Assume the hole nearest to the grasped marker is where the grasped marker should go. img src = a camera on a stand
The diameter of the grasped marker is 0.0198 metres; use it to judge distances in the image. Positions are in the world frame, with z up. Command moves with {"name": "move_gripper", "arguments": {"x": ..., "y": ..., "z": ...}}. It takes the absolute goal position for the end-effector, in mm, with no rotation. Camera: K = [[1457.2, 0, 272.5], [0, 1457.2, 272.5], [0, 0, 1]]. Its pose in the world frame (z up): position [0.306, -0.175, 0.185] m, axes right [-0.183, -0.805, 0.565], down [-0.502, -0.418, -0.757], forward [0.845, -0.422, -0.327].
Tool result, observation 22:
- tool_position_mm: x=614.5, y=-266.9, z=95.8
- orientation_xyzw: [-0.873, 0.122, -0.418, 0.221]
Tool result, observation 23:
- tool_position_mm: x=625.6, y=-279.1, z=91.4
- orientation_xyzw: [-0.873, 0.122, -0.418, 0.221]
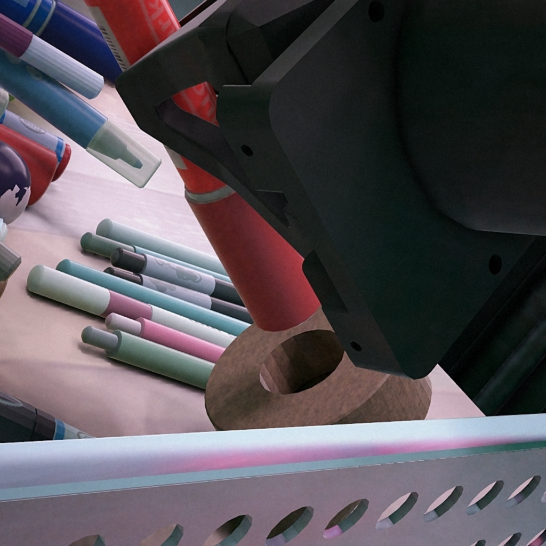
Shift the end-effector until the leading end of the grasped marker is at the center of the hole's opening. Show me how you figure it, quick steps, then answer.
Now at x=625.6, y=-279.1, z=91.4
Move by x=0.4, y=-12.8, z=-12.3
x: 625.6 + 0.4 = 626.0
y: -279.1 - 12.8 = -291.9
z: 91.4 - 12.3 = 79.1
So: {"name": "move_gripper", "arguments": {"x": 626.0, "y": -291.9, "z": 79.1}}

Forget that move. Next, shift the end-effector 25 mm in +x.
{"name": "move_gripper", "arguments": {"x": 650.6, "y": -279.1, "z": 91.4}}

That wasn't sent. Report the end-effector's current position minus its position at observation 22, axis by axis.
x=11.1, y=-12.2, z=-4.4

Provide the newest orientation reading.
[-0.873, 0.122, -0.418, 0.221]
